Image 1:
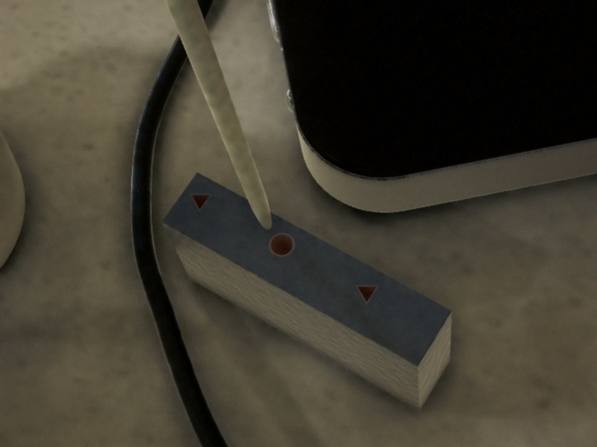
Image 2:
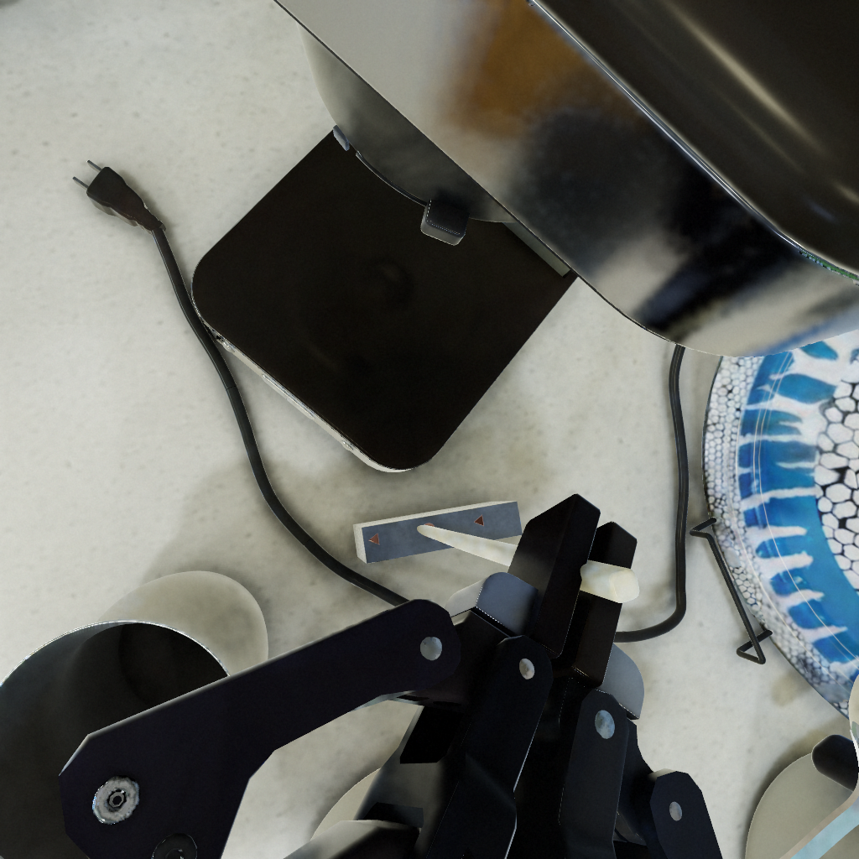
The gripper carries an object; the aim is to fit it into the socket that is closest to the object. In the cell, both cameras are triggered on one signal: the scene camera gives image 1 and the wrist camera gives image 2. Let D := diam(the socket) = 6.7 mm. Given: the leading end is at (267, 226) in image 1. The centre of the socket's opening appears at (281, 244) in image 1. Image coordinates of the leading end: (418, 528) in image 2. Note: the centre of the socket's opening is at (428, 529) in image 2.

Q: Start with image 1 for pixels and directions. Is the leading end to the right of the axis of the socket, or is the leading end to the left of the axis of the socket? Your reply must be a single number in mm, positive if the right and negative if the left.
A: -2.5
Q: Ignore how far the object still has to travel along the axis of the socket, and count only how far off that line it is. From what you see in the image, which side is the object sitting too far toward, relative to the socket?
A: The left
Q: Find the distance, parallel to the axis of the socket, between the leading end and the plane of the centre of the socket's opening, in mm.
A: 3.0 mm
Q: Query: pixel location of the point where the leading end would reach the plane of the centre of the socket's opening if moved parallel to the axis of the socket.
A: (269, 230)
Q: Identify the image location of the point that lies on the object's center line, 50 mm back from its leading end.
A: (239, 150)
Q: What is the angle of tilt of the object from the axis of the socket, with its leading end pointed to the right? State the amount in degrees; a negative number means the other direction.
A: 2
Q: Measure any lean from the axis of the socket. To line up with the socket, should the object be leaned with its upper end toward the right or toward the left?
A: Its upper end should be leaned toward the right.
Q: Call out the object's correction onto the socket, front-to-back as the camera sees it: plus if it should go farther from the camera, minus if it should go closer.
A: -5.8 mm
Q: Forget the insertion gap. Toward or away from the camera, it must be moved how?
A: Toward the camera
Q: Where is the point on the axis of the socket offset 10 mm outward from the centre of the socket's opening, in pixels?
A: (278, 231)
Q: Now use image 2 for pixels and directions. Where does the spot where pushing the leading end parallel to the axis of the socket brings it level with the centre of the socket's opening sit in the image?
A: (417, 528)
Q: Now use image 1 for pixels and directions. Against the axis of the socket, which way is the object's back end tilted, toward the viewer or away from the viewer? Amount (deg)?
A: away, 1°
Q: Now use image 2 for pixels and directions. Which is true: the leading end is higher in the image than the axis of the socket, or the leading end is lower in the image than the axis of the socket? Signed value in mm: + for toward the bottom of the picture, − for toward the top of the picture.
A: -1.0
